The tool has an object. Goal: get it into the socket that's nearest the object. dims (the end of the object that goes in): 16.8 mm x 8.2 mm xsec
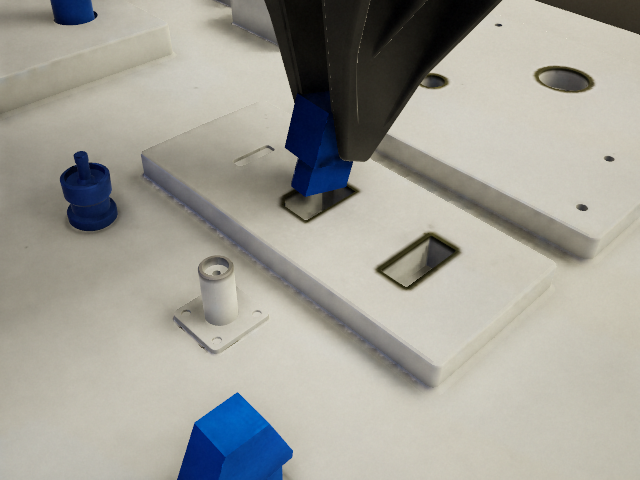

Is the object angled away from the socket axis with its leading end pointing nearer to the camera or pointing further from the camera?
Nearer
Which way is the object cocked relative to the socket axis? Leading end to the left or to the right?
Left
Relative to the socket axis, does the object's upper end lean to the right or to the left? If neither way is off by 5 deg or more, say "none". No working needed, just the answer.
Right
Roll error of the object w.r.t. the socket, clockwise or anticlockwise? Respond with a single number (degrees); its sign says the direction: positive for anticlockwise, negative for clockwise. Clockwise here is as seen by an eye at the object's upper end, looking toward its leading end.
-1.1
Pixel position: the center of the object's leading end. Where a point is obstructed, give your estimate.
(316, 185)
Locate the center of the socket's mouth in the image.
(317, 196)
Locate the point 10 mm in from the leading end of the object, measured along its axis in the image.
(325, 153)
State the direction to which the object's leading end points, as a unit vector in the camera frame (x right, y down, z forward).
[-0.25, 0.82, 0.51]
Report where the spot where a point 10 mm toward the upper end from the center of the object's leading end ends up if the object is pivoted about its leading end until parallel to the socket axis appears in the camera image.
(317, 155)
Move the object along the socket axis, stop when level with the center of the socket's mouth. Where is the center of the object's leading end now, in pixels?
(316, 195)
